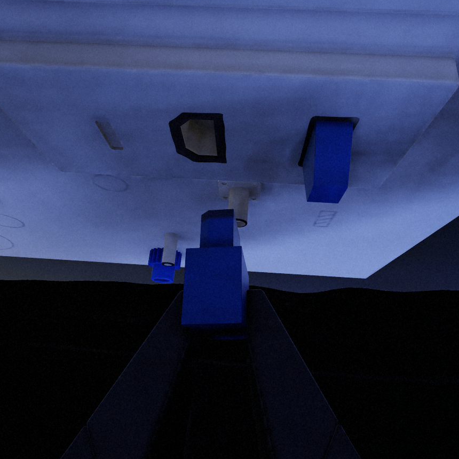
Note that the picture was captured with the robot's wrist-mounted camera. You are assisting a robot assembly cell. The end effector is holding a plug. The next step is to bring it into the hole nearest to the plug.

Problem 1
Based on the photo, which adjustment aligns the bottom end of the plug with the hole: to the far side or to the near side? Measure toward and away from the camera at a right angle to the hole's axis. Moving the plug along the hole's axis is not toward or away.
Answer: far side
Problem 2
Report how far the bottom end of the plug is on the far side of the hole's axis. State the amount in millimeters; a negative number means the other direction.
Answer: -6.2
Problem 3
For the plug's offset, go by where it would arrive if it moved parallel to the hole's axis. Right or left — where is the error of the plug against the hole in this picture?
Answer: Right
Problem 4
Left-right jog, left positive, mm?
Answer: 8.3 mm
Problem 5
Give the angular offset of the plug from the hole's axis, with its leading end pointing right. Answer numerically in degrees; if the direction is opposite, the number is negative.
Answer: -3
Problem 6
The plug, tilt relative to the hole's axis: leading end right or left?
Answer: left
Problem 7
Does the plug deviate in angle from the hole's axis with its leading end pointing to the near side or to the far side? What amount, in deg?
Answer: 5 degrees to the far side
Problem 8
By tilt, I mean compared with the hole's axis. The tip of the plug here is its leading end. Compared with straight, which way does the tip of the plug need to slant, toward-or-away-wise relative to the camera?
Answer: Toward the camera
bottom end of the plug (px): [221, 225]
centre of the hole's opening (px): [200, 139]
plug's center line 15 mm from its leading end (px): [220, 282]
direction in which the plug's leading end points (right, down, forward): [0.00, -0.91, 0.42]
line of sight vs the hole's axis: 55 degrees
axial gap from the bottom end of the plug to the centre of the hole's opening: 29.2 mm
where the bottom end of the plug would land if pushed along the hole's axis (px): [229, 130]
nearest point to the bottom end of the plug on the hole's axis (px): [188, 230]
